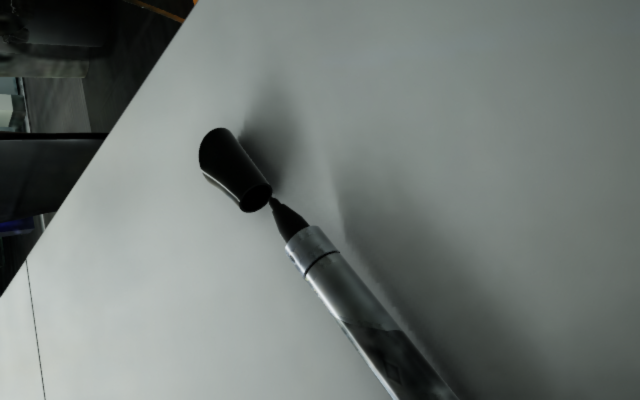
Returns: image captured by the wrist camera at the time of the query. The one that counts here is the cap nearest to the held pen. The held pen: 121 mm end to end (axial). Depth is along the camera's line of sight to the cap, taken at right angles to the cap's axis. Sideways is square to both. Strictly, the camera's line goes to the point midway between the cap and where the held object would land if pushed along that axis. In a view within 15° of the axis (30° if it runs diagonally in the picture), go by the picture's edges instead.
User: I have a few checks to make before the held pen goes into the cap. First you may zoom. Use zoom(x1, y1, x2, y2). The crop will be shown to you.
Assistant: zoom(200, 140, 330, 270)
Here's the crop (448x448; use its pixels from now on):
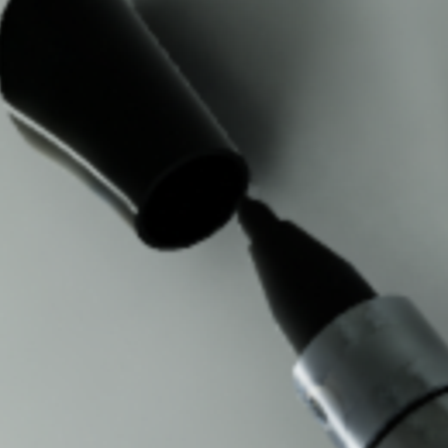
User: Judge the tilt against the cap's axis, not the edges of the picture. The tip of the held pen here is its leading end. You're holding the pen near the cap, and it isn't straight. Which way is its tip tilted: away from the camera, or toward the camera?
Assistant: toward
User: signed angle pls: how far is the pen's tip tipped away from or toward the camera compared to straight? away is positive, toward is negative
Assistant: -3°
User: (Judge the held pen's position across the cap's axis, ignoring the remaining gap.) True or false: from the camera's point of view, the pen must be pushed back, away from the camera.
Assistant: True
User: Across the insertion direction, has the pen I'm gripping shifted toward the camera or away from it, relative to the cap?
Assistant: It has shifted toward the camera.
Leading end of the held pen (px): [240, 199]
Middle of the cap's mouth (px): [193, 200]
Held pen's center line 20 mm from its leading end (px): [336, 323]
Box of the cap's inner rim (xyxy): [142, 154, 242, 244]
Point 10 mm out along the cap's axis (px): [235, 253]
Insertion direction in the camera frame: [-0.56, -0.62, 0.55]
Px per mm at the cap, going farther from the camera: 5.2
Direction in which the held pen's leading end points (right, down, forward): [-0.56, -0.66, 0.51]
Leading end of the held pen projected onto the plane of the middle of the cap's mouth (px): [190, 138]
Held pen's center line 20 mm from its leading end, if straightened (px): [336, 316]
